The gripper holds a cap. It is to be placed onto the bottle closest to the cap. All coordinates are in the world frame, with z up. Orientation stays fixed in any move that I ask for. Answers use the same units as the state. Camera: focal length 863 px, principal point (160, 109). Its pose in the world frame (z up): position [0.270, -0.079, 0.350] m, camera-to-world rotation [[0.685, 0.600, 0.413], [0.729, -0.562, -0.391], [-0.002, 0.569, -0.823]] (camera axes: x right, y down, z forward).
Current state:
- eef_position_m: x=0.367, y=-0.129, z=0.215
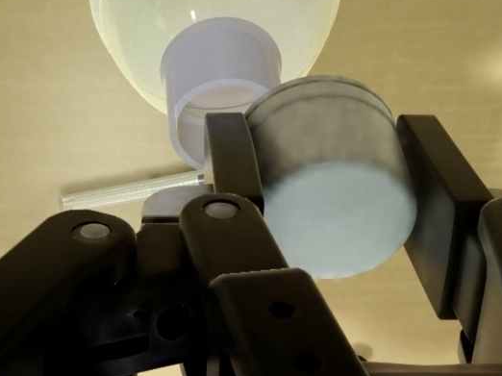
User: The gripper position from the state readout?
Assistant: x=0.367, y=-0.129, z=0.215
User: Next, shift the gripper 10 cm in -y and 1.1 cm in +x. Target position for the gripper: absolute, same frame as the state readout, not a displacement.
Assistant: x=0.378, y=-0.229, z=0.215
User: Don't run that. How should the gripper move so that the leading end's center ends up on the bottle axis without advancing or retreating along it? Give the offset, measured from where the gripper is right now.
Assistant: x=-0.009, y=-0.013, z=0.000
